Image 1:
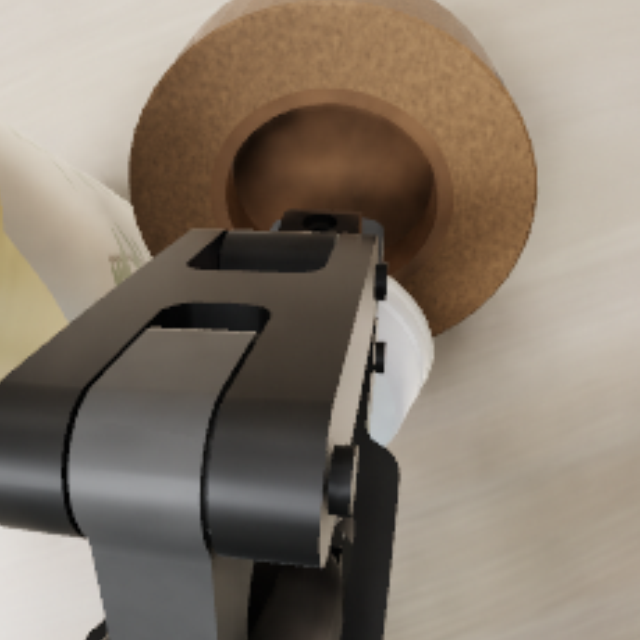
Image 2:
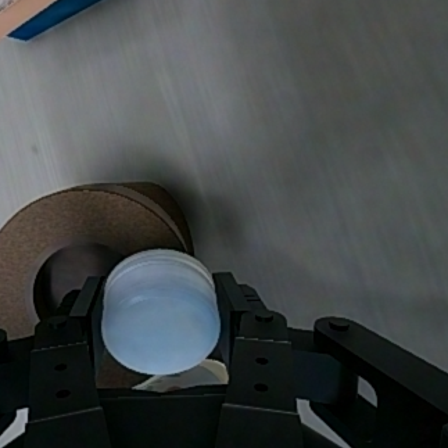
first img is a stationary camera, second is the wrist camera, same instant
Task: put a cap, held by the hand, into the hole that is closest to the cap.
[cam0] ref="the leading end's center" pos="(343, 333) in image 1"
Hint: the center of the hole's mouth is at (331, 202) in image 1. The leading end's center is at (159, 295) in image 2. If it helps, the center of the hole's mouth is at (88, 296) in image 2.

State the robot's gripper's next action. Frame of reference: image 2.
Swing the cap's rear end 6° left and 19° toward the camera, pivoting on its leading end. Shift the cap 26.2 mm left and 10.1 mm away from the camera. Then guide it straight in.
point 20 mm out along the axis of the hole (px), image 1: (327, 253)
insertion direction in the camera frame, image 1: [0.12, -0.76, 0.64]
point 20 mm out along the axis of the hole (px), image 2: (78, 315)
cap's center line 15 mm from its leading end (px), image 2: (160, 323)
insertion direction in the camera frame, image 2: [-0.01, -0.16, 0.99]
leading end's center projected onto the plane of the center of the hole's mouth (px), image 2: (159, 289)
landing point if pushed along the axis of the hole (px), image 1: (344, 310)
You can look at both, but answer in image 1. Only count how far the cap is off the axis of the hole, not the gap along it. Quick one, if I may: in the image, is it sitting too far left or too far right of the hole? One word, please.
right
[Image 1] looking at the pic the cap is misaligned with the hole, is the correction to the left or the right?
to the left
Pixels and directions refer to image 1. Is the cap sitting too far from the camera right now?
Yes
